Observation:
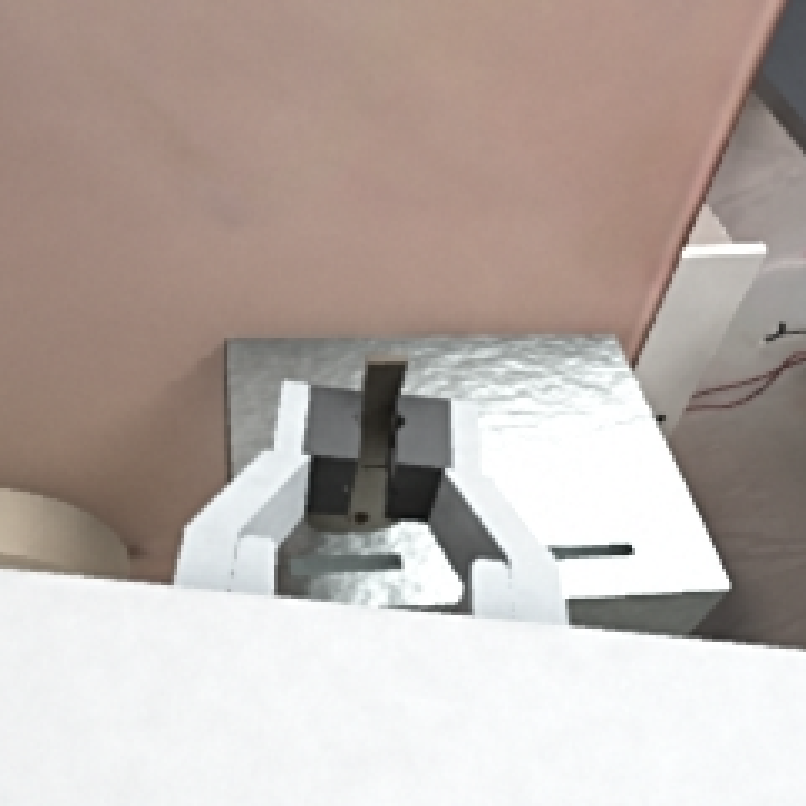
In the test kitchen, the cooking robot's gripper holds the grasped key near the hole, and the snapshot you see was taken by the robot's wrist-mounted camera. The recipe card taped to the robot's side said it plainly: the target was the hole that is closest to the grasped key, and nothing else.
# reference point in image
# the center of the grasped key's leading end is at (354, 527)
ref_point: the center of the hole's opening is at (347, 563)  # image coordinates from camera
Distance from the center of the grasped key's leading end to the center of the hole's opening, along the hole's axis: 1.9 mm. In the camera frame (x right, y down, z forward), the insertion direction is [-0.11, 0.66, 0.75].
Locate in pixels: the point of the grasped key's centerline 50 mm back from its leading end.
(384, 373)
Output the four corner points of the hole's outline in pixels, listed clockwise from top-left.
(289, 557), (401, 552), (404, 569), (290, 575)
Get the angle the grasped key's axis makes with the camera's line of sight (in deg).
32.3 deg
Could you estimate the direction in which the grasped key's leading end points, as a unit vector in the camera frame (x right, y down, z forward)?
[-0.09, 0.65, 0.75]
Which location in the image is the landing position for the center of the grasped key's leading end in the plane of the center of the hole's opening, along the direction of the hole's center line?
(353, 532)
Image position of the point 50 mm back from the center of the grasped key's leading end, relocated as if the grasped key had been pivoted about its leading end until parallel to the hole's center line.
(388, 371)
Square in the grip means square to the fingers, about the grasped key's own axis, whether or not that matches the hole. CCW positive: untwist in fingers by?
-10.6°
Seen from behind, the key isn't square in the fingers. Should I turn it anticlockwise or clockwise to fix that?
clockwise
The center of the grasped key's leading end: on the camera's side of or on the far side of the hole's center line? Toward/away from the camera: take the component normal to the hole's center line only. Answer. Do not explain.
Far side
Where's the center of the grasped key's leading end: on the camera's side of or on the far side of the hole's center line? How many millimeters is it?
Far side, 8 mm
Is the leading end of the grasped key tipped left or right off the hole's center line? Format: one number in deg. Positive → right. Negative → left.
0.6
